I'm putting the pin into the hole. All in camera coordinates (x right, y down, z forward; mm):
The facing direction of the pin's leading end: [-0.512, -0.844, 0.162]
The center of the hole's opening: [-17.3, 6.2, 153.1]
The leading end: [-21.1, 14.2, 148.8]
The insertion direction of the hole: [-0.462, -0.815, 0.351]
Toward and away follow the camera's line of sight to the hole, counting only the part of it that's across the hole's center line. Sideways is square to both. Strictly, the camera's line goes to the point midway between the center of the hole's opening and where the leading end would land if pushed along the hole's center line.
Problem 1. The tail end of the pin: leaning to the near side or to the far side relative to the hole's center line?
Far side
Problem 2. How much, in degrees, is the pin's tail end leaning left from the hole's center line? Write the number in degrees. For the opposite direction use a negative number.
-3.3
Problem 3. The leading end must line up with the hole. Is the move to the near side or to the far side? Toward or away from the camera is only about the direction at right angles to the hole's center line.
Far side
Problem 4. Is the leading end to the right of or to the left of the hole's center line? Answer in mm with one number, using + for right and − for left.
-7.6
